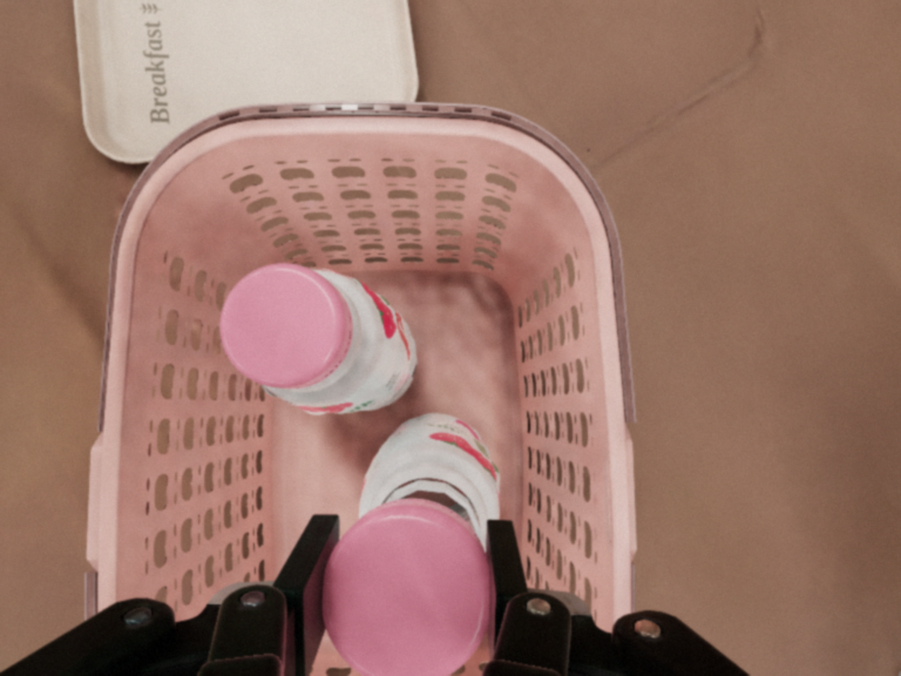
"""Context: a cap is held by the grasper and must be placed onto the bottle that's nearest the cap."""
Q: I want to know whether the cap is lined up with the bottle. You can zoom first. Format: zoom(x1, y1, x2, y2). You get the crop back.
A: zoom(240, 336, 580, 676)
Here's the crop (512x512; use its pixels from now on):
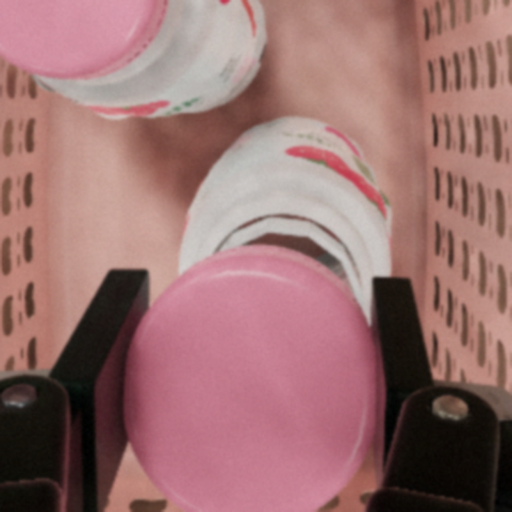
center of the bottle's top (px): (280,311)
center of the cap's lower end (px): (257,368)
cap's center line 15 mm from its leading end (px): (251,390)
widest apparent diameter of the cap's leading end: 252 px
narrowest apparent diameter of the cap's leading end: 238 px
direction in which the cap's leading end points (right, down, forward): [-0.01, 0.17, 0.99]
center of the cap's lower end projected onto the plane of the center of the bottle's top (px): (266,319)

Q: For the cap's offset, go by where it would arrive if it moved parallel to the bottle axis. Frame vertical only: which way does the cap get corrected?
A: Toward the top

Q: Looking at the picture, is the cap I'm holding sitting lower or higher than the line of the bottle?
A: lower

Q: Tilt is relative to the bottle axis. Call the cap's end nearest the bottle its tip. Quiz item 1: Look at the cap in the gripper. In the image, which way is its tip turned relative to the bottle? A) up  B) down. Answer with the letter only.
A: B

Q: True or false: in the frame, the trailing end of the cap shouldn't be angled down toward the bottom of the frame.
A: False

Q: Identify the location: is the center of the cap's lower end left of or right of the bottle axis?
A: left

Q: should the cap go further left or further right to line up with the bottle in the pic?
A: further right
